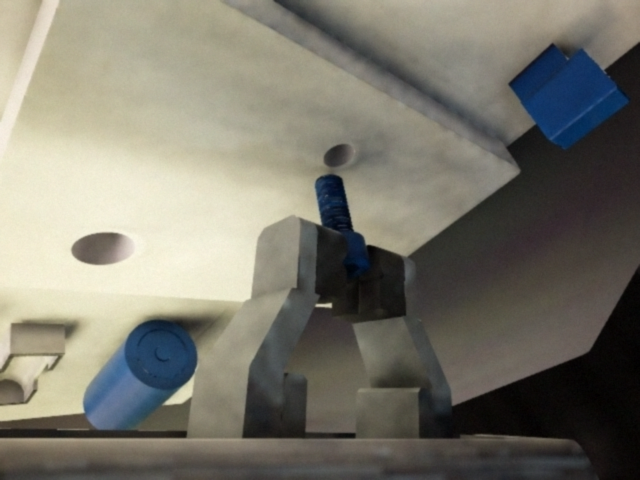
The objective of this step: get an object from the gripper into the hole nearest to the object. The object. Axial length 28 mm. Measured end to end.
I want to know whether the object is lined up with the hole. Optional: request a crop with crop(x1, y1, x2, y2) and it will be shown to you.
crop(270, 130, 400, 260)
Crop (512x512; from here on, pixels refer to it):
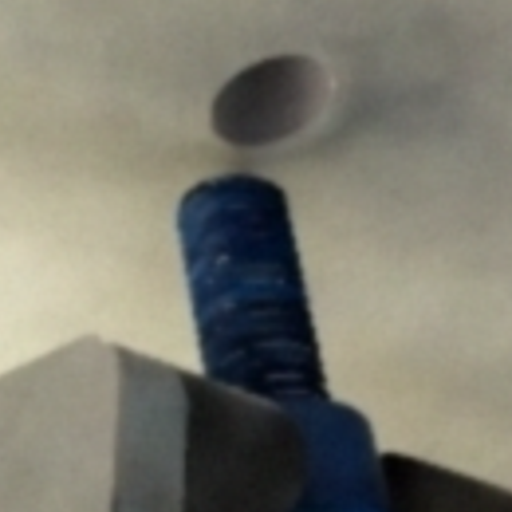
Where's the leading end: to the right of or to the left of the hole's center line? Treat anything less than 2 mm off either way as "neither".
Left
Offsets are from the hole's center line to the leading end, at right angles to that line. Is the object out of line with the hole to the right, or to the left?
left
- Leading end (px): (230, 205)
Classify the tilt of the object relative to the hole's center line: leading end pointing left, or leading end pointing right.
Right
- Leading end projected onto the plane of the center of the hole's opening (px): (208, 151)
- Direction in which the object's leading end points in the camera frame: [-0.15, -0.85, 0.50]
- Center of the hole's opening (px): (272, 102)
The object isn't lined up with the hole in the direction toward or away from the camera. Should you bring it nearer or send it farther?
Nearer
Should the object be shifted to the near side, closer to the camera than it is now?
Yes
